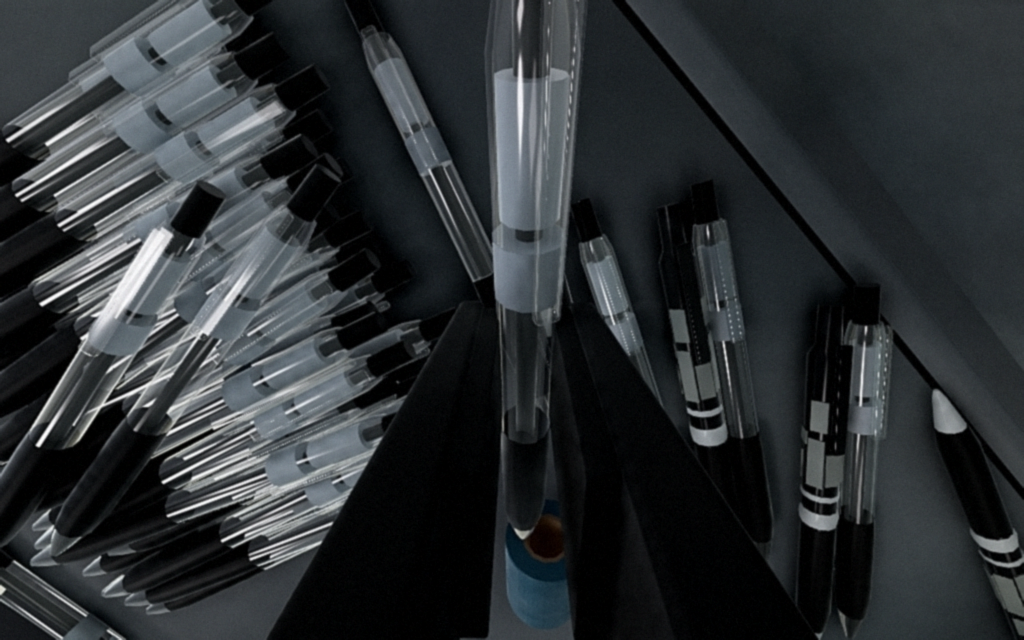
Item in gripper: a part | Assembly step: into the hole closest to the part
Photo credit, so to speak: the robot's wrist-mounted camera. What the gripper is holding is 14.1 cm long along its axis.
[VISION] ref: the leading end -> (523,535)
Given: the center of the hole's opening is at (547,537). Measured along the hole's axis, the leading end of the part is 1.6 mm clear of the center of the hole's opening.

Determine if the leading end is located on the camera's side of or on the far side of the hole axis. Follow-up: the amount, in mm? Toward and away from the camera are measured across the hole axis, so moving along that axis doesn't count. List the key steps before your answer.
Leading end at (523,535), hole at (547,537)
Gap along the axis ≈ 1.6 mm
Pushed straight in, it lands at (523,538)
Its miss has a component of 2.9 px towards the camera
Scale that way ≈ 3.28 px/mm
Offset = 2.9 / 3.28 = 0.9 mm
So: camera's side, 0.9 mm
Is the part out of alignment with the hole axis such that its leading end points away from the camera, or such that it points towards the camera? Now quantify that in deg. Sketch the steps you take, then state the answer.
If it were straight, the part would be seen about 28° from end-on
It's seen about 22° from end-on
Its tail end leans 28 - 22 = 6° towards the camera, so its leading end points away from the camera
So: away, 6 degrees
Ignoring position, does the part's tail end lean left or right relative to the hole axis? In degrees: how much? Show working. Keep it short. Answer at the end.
Leading end at (523,535)
50 mm back along its center line: (525,441)
If it were straight, that would be at (525,423)
The difference has a component of 1.4 px right
At about 4.39 px/mm, that's 1.4 / 4.39 = 0.3 mm
Its tail end leans asin(0.3 / 50) = 0° that way
So: 0 degrees
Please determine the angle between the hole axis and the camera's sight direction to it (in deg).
28 degrees
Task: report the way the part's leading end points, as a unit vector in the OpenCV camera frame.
[0.01, 0.75, 0.66]
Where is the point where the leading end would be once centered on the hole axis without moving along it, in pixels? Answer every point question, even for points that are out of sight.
(547,534)
